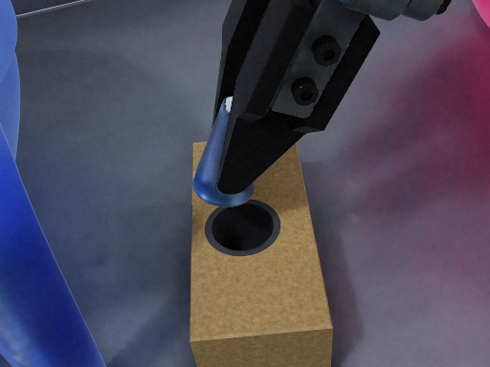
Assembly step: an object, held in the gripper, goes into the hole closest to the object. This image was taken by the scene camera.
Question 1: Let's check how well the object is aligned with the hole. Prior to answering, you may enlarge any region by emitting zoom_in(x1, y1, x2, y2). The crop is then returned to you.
zoom_in(170, 150, 320, 300)
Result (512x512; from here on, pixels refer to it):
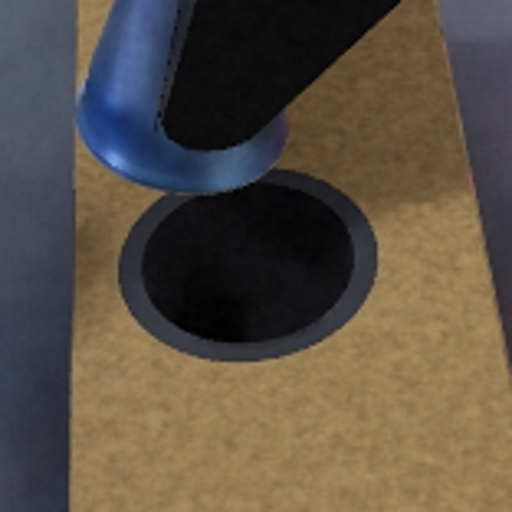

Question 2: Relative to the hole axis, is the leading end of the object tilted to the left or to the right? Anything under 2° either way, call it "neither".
left

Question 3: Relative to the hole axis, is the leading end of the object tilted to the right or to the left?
left

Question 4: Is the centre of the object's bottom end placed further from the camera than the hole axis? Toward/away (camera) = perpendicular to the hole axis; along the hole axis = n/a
yes

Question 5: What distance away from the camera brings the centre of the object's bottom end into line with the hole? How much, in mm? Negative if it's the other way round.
-1.9

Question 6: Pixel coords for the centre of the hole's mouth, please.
[247, 259]

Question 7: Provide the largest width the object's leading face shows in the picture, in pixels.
213

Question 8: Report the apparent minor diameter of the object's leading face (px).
140

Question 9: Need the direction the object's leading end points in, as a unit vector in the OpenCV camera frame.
[-0.14, 0.74, 0.66]

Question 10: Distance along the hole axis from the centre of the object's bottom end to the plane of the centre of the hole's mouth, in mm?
16.8 mm

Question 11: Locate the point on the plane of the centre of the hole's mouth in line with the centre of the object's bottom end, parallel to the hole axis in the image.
[201, 251]
